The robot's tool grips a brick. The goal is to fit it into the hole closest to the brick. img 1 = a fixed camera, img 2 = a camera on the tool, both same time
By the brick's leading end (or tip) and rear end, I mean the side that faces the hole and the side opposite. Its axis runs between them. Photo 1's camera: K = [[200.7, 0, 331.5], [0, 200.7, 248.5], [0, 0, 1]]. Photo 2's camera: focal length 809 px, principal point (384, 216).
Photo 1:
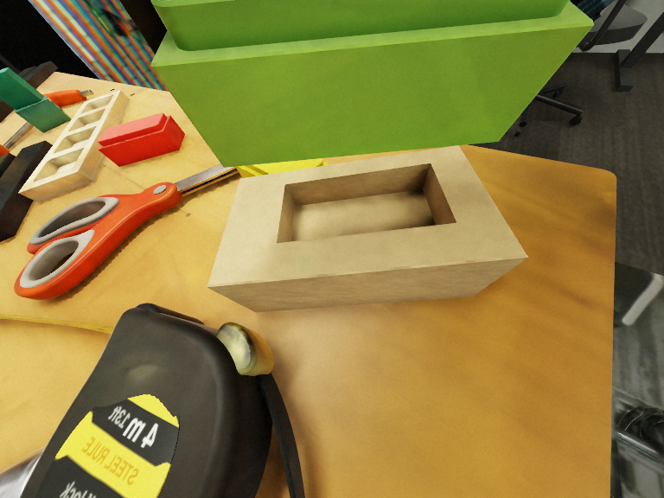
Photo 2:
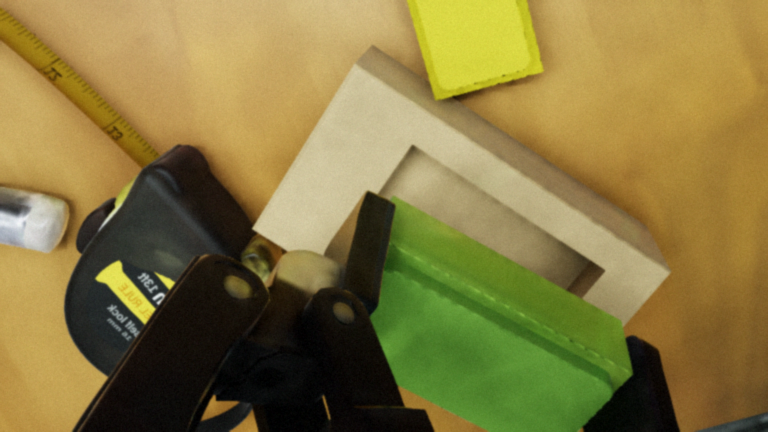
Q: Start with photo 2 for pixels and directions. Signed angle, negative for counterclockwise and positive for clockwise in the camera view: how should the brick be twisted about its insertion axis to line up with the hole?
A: 2°

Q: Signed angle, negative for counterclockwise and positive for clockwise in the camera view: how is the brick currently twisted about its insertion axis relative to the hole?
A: -2°

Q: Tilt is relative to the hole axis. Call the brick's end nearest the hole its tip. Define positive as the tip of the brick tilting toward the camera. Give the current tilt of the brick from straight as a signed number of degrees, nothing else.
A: 11
